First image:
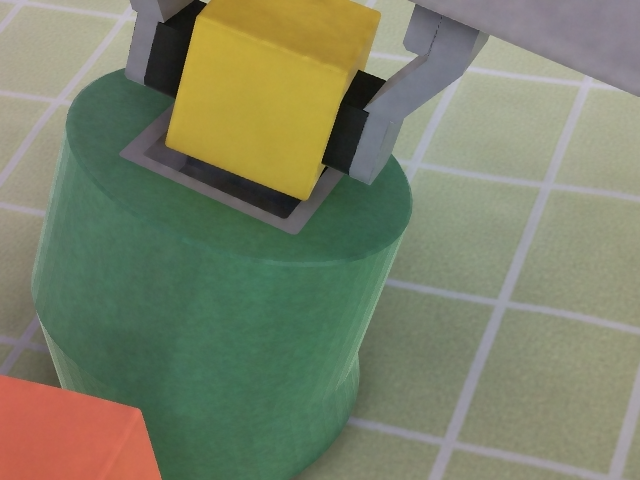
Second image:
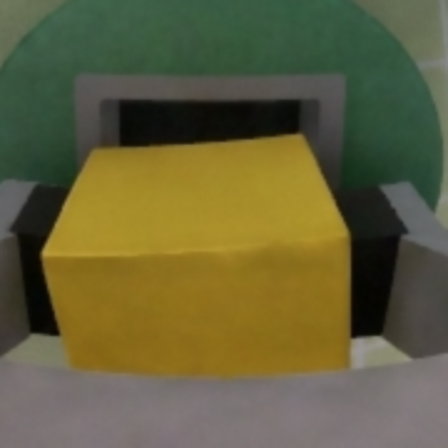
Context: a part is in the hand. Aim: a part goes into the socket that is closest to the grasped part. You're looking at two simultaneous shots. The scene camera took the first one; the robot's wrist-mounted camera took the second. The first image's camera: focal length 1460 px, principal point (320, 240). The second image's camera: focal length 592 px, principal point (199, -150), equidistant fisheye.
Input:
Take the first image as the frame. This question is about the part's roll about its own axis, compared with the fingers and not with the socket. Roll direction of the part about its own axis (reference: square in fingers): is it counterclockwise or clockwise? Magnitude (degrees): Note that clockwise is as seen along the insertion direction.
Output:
counterclockwise, 6°

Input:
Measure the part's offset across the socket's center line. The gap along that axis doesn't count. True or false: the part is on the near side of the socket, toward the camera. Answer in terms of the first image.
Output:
False

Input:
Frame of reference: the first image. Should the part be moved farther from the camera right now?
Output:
No

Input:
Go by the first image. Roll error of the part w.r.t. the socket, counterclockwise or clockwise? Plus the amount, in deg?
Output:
counterclockwise, 5°

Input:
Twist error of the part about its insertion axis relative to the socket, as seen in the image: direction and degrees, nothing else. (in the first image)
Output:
counterclockwise 5°
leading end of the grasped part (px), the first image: (256, 140)
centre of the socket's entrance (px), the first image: (244, 153)
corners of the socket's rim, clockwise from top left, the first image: (140, 154), (206, 93), (339, 153), (286, 220)
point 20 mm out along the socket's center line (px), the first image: (267, 78)
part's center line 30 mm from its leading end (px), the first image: (292, 26)
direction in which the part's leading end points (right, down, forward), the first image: [-0.28, 0.79, 0.55]
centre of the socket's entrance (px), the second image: (208, 199)
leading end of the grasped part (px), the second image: (206, 232)
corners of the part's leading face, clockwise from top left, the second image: (90, 146), (304, 130), (311, 299), (119, 311)
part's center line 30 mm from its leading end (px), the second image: (203, 348)
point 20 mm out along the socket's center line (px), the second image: (208, 266)
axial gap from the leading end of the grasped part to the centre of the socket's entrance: 0.7 mm
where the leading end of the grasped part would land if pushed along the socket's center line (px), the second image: (206, 230)
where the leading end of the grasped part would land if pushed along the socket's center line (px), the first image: (256, 143)

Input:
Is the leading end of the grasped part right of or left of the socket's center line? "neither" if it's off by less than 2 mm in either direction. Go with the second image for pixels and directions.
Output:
neither

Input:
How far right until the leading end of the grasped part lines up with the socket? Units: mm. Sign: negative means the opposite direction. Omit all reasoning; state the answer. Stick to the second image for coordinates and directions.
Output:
0.4
